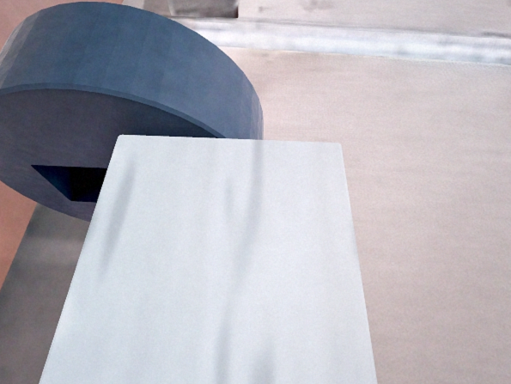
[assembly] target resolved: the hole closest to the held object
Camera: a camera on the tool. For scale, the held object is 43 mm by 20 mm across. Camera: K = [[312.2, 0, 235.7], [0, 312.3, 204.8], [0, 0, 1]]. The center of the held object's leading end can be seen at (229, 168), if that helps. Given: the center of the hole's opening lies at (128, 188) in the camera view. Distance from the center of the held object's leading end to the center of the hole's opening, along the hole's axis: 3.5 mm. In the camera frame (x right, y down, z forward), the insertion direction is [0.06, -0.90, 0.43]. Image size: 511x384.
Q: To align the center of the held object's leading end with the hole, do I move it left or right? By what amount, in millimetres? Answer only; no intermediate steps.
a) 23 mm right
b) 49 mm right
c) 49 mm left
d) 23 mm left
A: d
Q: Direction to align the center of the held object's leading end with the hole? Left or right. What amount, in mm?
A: 23 mm left
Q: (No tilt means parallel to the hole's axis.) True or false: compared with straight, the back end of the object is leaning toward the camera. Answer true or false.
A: true
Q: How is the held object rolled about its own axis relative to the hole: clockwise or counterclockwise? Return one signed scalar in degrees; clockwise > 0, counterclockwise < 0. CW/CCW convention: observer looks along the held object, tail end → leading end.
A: +0.5
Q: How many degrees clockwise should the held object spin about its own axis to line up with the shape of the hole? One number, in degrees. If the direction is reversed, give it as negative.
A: -0.5
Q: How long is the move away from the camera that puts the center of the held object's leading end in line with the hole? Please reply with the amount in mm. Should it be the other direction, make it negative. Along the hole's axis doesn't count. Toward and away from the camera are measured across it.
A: +26
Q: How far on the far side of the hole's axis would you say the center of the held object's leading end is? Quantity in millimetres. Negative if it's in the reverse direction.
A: -26
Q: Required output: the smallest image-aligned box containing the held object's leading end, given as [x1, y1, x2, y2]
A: [117, 133, 341, 197]
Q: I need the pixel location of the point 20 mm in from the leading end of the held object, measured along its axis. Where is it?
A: (223, 255)
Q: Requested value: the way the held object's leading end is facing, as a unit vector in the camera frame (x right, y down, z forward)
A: [0.05, -0.86, 0.50]
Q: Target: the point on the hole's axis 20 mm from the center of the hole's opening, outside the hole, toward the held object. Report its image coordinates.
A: (111, 257)
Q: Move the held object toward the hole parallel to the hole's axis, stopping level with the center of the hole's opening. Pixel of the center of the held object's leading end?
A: (230, 155)
